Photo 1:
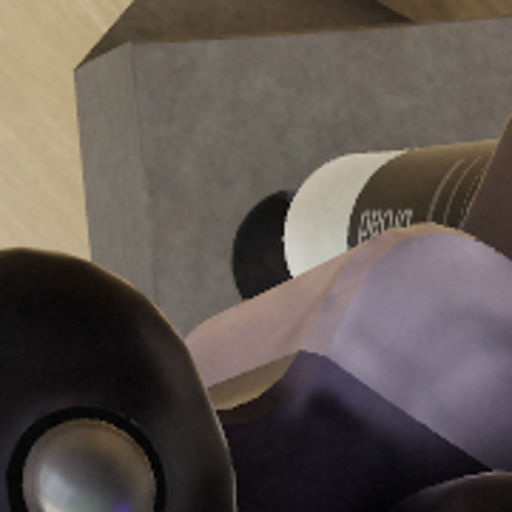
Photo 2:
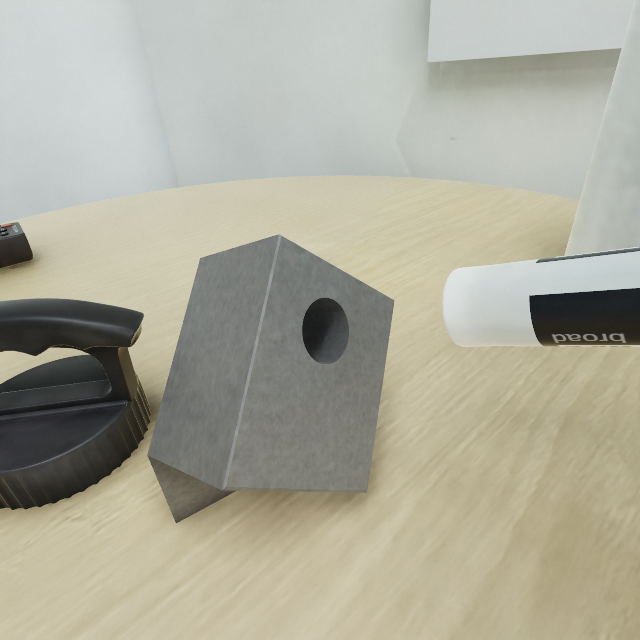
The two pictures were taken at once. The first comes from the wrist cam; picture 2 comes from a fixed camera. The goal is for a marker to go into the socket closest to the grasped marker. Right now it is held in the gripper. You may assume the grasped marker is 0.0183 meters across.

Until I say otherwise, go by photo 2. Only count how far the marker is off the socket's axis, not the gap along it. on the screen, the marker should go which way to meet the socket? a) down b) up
a

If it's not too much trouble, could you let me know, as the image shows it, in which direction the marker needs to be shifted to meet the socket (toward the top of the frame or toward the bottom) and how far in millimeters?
Toward the bottom of the frame, 4 mm

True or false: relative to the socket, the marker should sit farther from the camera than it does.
False
